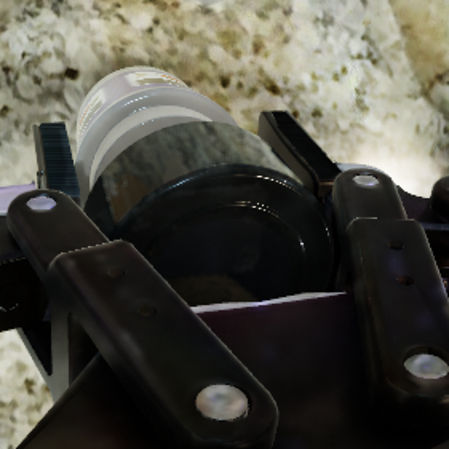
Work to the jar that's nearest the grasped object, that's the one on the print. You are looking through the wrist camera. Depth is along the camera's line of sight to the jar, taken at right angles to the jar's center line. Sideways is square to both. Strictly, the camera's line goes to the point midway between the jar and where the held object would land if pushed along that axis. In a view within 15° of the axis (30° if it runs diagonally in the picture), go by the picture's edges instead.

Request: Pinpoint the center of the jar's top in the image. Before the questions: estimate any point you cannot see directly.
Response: (174, 198)

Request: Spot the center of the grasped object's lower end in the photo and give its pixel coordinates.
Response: (191, 225)

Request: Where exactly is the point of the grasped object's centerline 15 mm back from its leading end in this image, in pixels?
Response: (210, 264)

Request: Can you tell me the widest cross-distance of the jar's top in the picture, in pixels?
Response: 168

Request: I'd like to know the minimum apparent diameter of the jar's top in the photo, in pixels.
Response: 158

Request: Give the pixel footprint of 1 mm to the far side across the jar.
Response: 4.2

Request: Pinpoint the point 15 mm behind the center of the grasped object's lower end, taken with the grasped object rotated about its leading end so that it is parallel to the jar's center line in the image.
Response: (203, 249)

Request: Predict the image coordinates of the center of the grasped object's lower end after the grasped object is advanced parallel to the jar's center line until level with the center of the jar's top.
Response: (177, 197)

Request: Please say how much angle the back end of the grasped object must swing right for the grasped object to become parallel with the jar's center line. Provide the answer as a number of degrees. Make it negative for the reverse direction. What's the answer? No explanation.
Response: 0

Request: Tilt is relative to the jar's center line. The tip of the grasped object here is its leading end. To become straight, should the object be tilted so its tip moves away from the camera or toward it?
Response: It should be tilted so its tip moves away from the camera.

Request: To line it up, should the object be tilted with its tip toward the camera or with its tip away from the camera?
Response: Tilt it 14° with its tip away from the camera.
